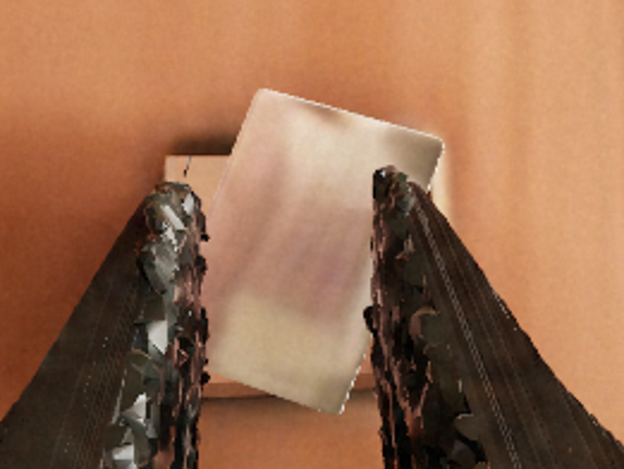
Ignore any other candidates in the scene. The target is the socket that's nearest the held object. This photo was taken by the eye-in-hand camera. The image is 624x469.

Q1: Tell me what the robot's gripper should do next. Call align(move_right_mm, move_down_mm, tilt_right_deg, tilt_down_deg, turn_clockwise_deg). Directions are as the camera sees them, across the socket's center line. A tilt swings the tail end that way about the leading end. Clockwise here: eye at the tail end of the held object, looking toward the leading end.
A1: align(0.3, 4.5, 1, -7, 0)

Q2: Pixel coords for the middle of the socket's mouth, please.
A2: (297, 273)

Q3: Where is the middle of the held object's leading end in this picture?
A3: (296, 241)

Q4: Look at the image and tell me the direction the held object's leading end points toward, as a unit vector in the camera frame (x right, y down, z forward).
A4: [0.01, -0.06, 1.00]

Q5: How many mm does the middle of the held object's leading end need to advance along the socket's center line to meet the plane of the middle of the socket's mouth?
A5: Can't tell exactly when looking along the axis: about 0 to 11 mm. A side view would help.

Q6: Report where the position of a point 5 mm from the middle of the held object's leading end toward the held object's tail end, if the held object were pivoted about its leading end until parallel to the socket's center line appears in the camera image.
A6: (297, 244)

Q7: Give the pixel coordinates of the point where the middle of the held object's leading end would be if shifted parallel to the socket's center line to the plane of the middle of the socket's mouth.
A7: (294, 237)

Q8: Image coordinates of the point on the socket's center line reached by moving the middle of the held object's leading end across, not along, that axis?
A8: (299, 279)
